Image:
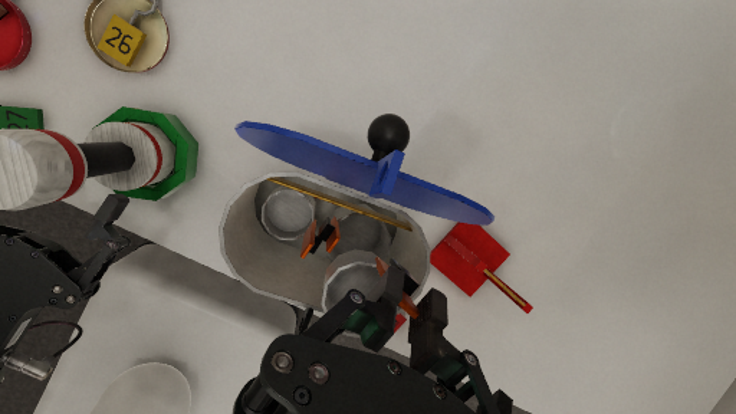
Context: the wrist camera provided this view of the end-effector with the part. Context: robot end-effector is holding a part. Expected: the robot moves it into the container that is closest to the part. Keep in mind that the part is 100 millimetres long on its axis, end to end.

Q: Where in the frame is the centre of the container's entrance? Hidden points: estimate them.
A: [358, 244]
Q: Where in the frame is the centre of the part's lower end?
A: [357, 283]
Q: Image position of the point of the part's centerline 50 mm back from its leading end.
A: [362, 308]
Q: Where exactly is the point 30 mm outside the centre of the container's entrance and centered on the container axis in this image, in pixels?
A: [361, 255]
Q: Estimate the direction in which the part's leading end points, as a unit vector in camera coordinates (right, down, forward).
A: [-0.08, -0.08, 0.99]
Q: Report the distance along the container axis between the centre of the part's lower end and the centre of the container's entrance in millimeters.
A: Can't tell exactly from this far: probably 66 to 100 mm. A closer look would help.
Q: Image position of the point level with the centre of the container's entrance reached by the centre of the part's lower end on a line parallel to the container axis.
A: [350, 249]
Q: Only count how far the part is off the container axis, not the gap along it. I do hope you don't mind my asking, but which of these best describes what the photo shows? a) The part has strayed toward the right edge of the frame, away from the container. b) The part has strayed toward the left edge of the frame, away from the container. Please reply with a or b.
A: b
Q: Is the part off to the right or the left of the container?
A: It's off to the left.
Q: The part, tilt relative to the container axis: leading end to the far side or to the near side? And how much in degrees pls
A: Far side, 7°
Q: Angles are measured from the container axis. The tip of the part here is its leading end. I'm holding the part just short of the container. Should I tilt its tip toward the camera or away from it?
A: Toward the camera.
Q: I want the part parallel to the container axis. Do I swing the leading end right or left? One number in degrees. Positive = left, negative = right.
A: 0
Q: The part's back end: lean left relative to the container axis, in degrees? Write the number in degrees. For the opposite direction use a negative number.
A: 0
